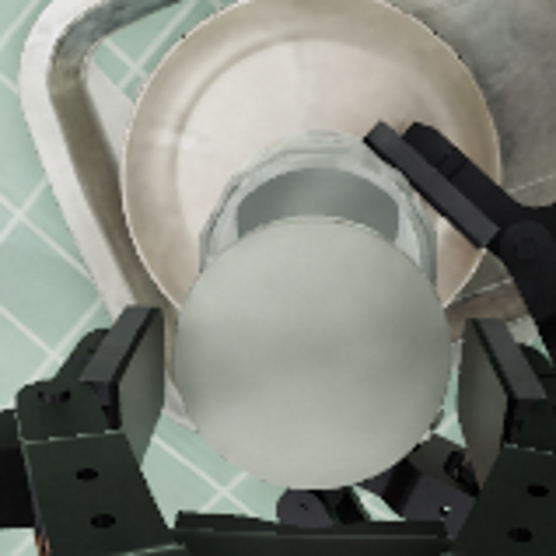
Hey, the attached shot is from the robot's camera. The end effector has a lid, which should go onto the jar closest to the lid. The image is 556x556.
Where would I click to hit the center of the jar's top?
[318, 268]

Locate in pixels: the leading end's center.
[321, 352]

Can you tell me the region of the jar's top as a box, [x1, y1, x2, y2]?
[209, 158, 429, 369]

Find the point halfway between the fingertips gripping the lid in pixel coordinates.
[312, 363]

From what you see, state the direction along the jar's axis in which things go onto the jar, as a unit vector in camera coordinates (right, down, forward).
[0.00, -0.23, 0.97]

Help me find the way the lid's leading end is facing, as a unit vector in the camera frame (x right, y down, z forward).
[0.01, -0.05, 1.00]

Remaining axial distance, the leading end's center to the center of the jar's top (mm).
7.4 mm

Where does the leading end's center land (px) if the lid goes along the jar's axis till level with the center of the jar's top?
[320, 339]

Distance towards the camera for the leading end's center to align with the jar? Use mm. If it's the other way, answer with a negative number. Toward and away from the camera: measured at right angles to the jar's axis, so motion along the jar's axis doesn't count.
15.4

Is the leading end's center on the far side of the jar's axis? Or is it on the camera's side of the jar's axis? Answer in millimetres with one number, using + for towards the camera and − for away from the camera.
-15.4

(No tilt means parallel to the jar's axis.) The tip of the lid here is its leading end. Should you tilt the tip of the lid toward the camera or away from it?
toward

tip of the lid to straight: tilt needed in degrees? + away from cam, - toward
-10.6°

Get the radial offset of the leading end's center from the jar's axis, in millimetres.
15.5 mm
